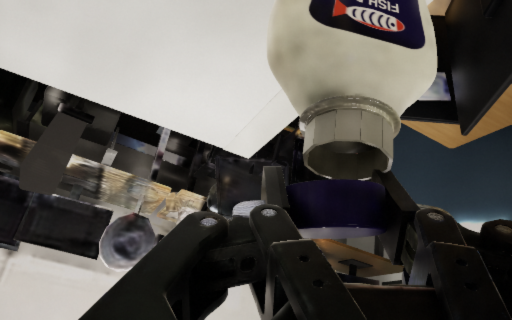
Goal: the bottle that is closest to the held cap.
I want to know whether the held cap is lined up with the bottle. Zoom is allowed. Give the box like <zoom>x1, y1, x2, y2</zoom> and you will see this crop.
<zoom>210, 80, 400, 270</zoom>
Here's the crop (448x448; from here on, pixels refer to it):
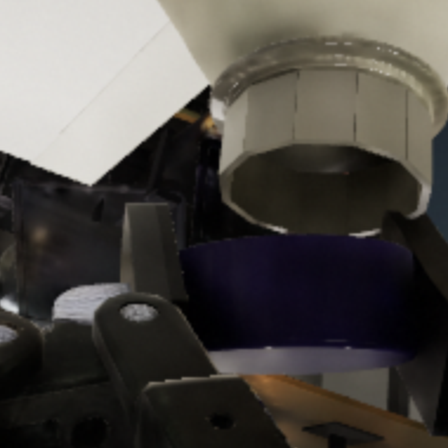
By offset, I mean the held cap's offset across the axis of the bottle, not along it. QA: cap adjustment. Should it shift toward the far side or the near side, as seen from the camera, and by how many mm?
Near side, 2.8 mm
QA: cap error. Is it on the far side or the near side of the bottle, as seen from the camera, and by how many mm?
Far side, 2.8 mm
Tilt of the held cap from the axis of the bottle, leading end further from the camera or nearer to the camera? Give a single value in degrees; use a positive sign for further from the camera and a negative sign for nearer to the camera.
-12
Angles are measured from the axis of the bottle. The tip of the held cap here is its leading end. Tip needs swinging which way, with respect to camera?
Away from the camera.
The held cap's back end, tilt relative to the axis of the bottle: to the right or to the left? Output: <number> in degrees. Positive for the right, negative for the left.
6
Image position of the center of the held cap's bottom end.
(283, 260)
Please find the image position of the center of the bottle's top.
(322, 193)
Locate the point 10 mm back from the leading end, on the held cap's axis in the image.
(286, 320)
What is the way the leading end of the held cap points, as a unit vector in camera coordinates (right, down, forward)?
[0.02, -0.96, 0.29]
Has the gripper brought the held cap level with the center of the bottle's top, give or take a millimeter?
No
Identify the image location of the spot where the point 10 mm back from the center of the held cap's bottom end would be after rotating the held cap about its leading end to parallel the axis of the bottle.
(279, 316)
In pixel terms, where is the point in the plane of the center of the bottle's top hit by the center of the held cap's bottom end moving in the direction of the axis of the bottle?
(288, 199)
